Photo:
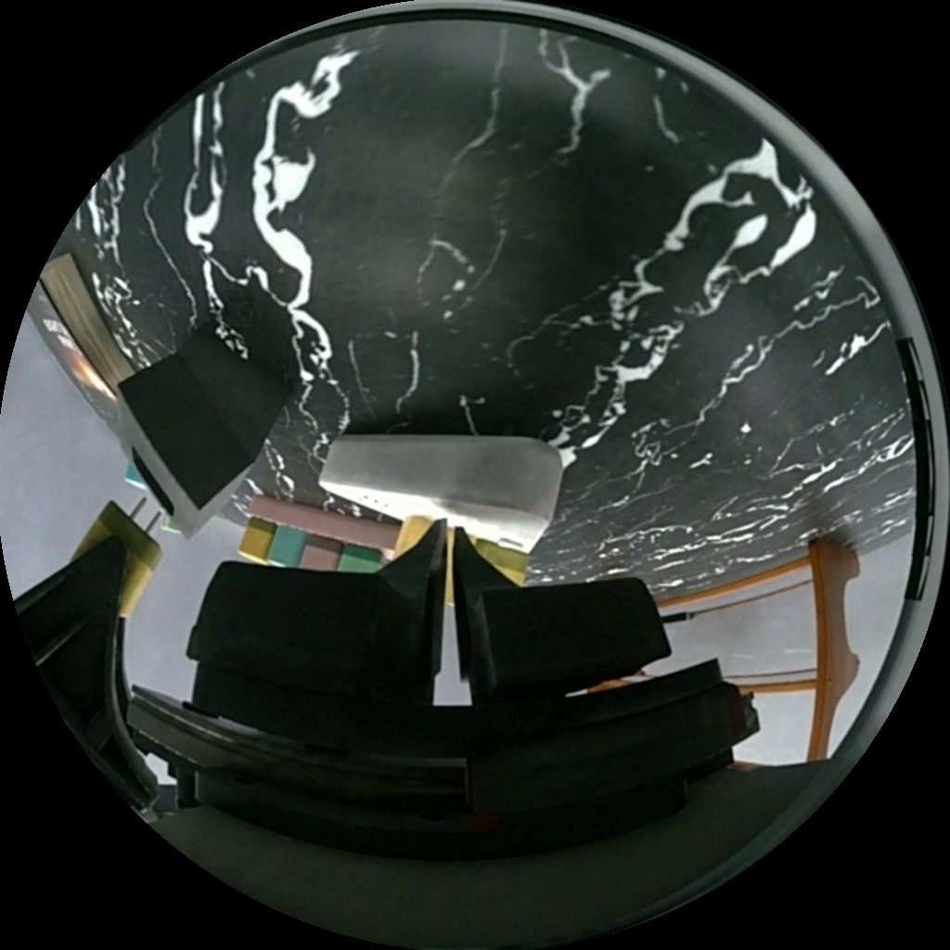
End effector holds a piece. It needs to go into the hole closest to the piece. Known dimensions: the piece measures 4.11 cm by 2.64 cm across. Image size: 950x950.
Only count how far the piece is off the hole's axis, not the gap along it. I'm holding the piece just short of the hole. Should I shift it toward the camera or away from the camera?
I should shift it toward the camera.
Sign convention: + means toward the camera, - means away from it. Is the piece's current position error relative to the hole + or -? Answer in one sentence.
The error is -.
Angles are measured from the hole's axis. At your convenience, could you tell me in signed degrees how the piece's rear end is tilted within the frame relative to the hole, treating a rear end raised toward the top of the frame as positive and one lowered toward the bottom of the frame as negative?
-10°
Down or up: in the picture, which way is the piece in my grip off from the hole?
down
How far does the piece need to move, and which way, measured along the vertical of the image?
10.2 mm toward the top
